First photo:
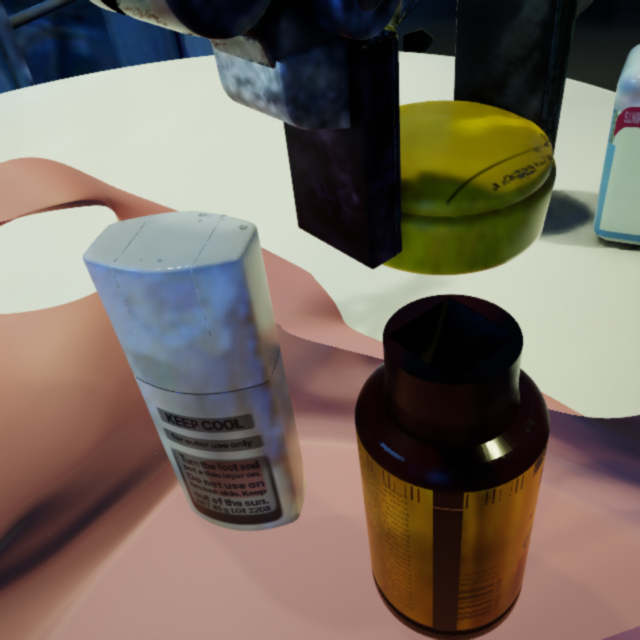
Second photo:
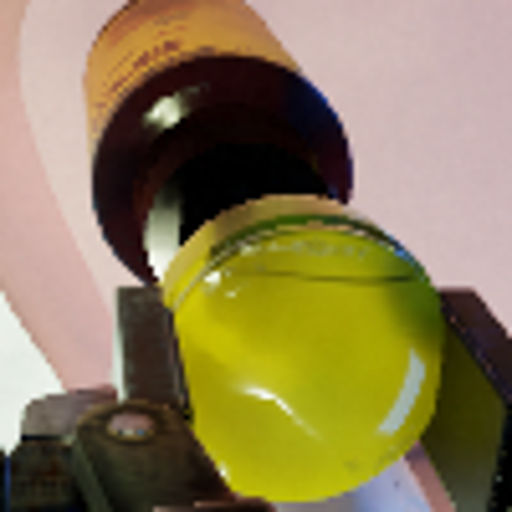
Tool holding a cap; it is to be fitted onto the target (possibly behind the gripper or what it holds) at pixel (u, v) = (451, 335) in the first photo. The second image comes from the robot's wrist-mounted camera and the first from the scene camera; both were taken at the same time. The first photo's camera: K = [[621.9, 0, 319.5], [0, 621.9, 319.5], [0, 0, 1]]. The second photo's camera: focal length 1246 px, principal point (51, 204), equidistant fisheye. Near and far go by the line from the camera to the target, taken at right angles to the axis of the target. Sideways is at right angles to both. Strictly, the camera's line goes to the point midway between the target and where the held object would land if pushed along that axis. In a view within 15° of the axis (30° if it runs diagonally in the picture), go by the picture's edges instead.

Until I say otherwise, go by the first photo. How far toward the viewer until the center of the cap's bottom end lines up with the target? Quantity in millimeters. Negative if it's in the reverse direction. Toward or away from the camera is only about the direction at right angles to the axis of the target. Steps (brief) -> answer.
The first photo: leading end at (438, 211), target at (451, 335)
The second photo: leading end at (286, 333), target at (242, 234)
Let g be the gap along the axis, d the offset away from the first photo's camera, and s the offset to the right in the first photo
s ≈ -3.1 mm
In the first photo it looks 24.6 mm out along the axis: 0.76 g + 0.65 d + 0.01 s = 24.6
In the second photo it looks 0.9 mm across the axis (right is positive): -0.95 d - 0.31 s = 0.9
Solving: g = 32.4 mm, d = 0.1 mm
So: 0.1
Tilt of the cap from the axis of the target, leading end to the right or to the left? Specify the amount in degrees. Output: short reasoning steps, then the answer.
Leading end at (438, 211)
10 mm back along its center line: (440, 166)
If it were straight, that would be at (438, 165)
The difference has a component of 2.2 px to the right
At about 5.4 px/mm, that's 2.2 / 5.4 = 0.4 mm
Its rear end leans asin(0.4 / 10) = 2° that way, so its leading end points to the left
So: 2° left
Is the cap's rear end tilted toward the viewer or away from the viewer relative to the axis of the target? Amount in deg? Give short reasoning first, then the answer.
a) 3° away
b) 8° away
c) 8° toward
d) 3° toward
If it were straight, the cap would be seen about 60° from end-on
It's seen about 57° from end-on
Its rear end leans 60 - 57 = 3° toward the viewer, so its leading end points away from the viewer
So: d
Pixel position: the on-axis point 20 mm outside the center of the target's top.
(453, 264)
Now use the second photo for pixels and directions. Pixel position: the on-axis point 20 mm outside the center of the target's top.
(260, 282)
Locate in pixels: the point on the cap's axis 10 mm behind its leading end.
(300, 360)
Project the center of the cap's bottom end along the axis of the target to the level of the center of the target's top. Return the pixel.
(253, 248)
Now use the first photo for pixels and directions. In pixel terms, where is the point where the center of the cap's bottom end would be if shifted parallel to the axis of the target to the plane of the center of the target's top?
(437, 335)
